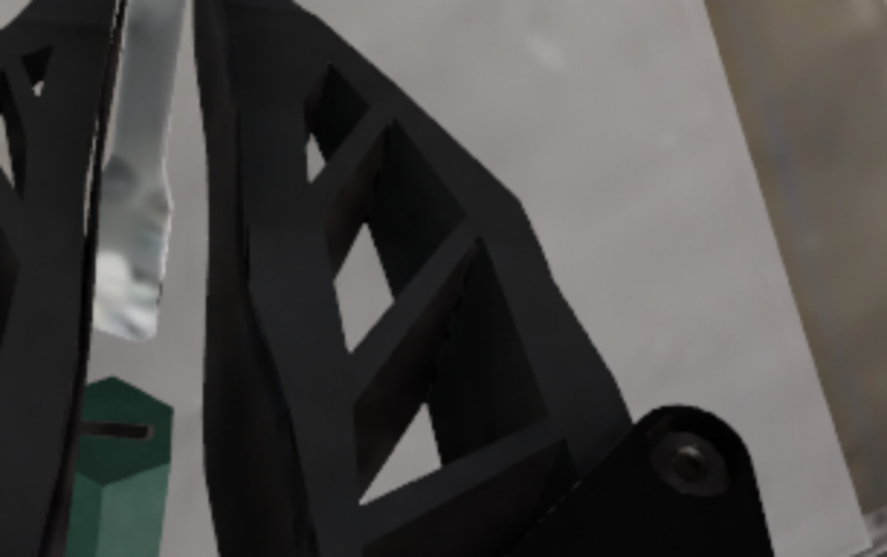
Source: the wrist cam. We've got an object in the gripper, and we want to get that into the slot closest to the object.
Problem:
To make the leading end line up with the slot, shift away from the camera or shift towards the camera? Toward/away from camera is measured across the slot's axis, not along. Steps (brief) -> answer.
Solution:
Leading end at (116, 332), slot at (108, 429)
Gap along the axis ≈ 19.2 mm
Pushed straight in, it lands at (104, 458)
Its miss has a component of 29.0 px towards the camera
Scale that way ≈ 7.16 px/mm
Offset = 29.0 / 7.16 = 4.1 mm
So: Away
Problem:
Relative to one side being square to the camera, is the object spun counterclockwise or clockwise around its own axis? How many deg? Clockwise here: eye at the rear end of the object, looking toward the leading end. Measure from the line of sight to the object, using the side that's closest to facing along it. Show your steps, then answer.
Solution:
Across its leading end, its midline runs from (80, 320) to (152, 344)
Square to the camera, that would run from (77, 328) to (154, 337)
So it's rolled about 16° clockwise
So: Clockwise, 16 deg
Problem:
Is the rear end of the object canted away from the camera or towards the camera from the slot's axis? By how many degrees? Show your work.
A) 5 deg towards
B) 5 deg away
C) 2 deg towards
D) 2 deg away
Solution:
If it were straight, the object would be seen about 44° from end-on
It's seen about 42° from end-on
Its rear end leans 44 - 42 = 2° towards the camera, so its leading end points away from the camera
So: C
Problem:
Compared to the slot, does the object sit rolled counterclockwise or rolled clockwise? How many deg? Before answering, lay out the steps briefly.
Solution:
Across its leading end, its midline runs from (80, 320) to (152, 344)
Matched to the slot, that would run from (77, 329) to (154, 336)
So it's rolled about 17° clockwise
So: Clockwise, 17 deg
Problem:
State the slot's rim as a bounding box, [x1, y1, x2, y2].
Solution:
[69, 419, 147, 438]
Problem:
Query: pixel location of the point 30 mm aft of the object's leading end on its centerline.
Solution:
(143, 112)
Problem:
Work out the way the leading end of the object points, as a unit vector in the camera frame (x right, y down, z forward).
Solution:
[-0.15, 0.75, 0.64]
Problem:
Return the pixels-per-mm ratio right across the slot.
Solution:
9.3
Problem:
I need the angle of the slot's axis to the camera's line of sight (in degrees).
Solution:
41 deg
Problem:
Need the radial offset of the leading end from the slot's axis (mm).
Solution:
4.1 mm
